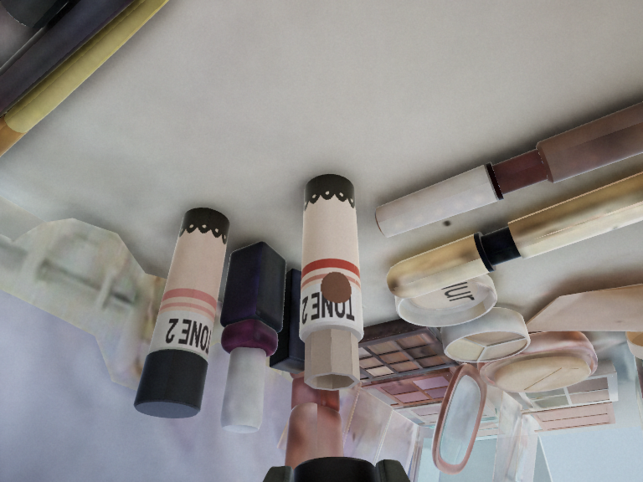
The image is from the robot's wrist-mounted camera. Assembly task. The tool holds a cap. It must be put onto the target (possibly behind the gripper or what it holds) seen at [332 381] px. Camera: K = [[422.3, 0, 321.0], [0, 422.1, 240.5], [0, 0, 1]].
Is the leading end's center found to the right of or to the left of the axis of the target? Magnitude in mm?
0.4 mm right
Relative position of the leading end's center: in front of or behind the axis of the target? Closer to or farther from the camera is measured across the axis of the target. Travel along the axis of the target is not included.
In front
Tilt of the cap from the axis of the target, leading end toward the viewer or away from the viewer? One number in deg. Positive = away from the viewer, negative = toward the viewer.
+6
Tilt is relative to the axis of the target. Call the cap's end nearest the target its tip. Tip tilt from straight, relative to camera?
6° away from the camera.
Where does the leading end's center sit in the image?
[334, 468]
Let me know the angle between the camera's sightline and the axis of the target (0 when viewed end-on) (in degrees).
72
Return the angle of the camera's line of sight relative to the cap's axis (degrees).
76
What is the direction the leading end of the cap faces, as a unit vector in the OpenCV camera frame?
[-0.01, -0.73, 0.68]
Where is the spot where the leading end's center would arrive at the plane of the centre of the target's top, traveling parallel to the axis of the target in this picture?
[333, 378]
